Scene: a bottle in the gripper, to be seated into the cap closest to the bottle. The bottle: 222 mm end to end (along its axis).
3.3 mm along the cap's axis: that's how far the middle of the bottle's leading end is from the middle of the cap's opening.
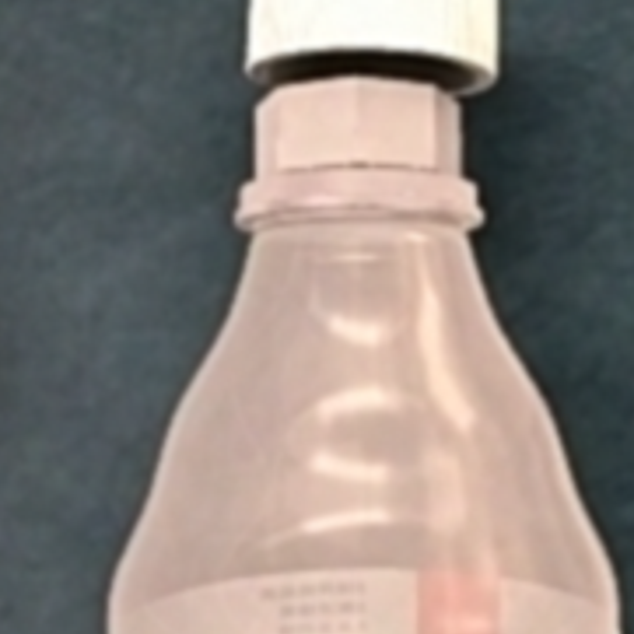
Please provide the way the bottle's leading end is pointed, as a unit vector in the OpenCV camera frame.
[-0.01, -0.99, -0.17]

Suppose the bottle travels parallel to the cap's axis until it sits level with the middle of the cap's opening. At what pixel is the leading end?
[358, 80]

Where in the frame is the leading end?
[357, 104]

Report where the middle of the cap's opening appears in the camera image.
[371, 76]

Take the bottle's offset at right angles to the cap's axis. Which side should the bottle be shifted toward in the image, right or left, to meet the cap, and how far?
Right, 1.6 mm

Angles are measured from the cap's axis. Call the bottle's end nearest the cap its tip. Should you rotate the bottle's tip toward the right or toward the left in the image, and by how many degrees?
Toward the right, 2°

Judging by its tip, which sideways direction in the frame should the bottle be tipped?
Right

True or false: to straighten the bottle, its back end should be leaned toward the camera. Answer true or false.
false

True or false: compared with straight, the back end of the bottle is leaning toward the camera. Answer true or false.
true

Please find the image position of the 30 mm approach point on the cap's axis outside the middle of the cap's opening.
[364, 305]

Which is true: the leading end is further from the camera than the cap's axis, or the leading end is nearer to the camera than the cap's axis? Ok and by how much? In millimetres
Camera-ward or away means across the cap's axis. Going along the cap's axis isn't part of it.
2.7 mm further

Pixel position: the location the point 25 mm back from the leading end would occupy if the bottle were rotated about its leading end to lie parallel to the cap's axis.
[352, 291]
